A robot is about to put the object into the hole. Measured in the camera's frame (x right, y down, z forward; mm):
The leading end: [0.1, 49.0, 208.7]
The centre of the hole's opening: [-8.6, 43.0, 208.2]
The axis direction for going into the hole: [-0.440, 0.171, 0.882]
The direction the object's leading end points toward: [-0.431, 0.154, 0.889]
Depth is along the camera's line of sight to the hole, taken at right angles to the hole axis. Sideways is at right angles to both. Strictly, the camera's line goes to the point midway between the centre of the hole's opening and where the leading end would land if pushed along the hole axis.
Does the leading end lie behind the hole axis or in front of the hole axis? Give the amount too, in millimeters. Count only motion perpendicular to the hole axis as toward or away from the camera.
Behind, 8.8 mm
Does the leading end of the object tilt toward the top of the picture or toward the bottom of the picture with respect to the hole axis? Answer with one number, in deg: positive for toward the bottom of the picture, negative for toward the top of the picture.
-1
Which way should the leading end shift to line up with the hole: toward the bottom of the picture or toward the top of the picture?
Up
